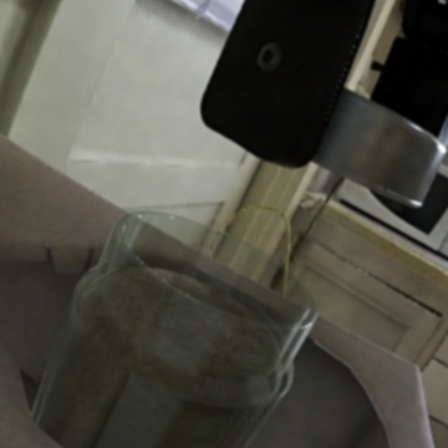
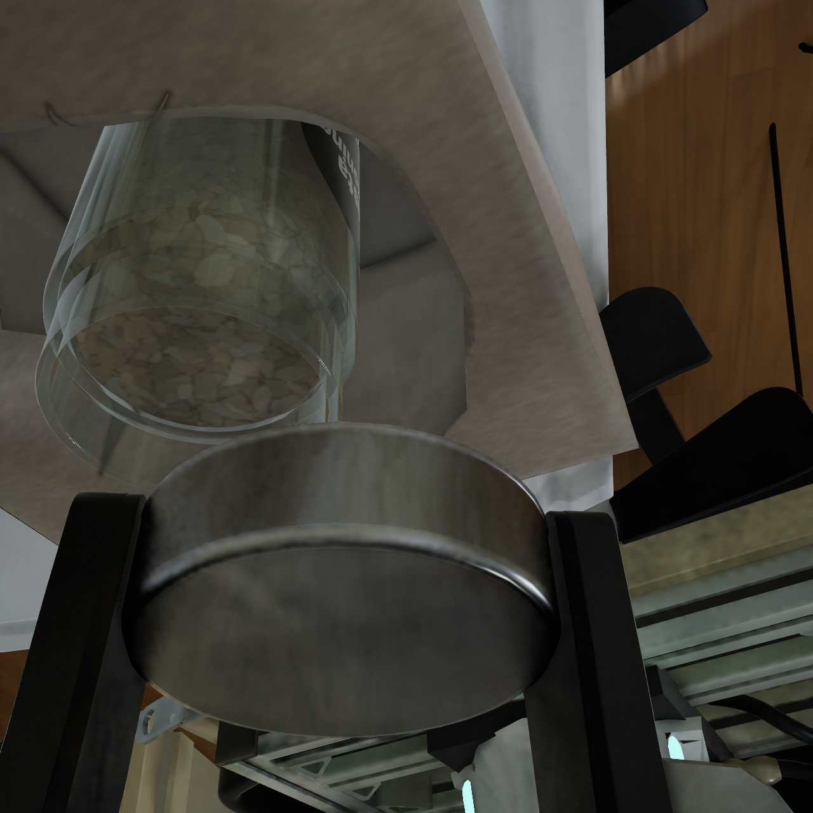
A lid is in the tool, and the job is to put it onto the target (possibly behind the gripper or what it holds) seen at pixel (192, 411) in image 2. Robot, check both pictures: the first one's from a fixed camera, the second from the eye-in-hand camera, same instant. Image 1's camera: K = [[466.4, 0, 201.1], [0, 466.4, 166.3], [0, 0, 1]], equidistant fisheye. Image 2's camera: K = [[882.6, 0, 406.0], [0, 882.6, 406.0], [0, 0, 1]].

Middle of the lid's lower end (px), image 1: (321, 157)
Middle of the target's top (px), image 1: (219, 262)
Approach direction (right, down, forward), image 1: [-0.40, 0.90, 0.17]
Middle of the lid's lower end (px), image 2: (346, 549)
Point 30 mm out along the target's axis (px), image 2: (156, 620)
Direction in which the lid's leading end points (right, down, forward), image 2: [-0.02, -0.75, 0.66]
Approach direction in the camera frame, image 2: [-0.03, -0.74, 0.67]
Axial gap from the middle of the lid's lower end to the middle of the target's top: 23 mm
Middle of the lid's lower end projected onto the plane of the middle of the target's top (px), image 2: (348, 397)
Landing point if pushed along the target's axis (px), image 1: (273, 256)
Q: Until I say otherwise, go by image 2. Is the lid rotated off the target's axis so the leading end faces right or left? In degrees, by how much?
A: 1° right
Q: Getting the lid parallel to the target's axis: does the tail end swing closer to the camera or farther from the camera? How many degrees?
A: 1° closer
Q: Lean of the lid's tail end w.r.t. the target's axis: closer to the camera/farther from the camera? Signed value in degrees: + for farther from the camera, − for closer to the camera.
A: 1
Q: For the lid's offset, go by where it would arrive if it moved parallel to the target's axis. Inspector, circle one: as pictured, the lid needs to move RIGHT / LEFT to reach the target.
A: Left
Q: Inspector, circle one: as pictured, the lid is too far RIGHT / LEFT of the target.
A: Right
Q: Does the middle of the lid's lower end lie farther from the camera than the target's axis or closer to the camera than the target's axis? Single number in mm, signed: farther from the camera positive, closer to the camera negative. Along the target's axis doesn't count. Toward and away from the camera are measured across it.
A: -5
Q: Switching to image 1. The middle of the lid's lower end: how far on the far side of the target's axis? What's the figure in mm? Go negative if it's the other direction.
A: 18
